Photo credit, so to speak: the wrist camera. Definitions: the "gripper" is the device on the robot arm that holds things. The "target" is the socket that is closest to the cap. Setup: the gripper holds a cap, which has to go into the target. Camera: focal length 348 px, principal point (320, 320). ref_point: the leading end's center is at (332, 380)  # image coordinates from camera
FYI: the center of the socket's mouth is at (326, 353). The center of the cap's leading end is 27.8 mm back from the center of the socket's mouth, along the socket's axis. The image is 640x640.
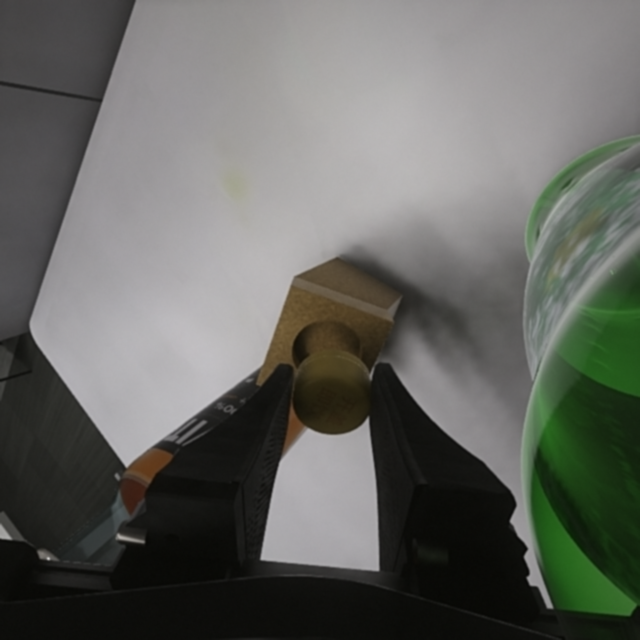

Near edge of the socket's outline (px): (325, 319)
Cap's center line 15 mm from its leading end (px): (331, 405)
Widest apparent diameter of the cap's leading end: 75 px
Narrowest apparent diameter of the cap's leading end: 59 px
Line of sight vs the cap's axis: 38°
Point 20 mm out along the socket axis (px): (327, 371)
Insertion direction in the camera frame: [0.01, -0.32, 0.95]
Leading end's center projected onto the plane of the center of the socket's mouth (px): (331, 353)
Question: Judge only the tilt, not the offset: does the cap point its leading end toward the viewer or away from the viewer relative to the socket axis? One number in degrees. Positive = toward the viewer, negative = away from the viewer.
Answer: 9
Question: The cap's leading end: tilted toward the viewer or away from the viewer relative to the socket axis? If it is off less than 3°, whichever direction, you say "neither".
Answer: Toward
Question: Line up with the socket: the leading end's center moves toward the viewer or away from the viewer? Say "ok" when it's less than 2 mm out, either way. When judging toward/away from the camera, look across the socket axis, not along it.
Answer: ok
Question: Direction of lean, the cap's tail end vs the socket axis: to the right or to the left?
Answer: Left
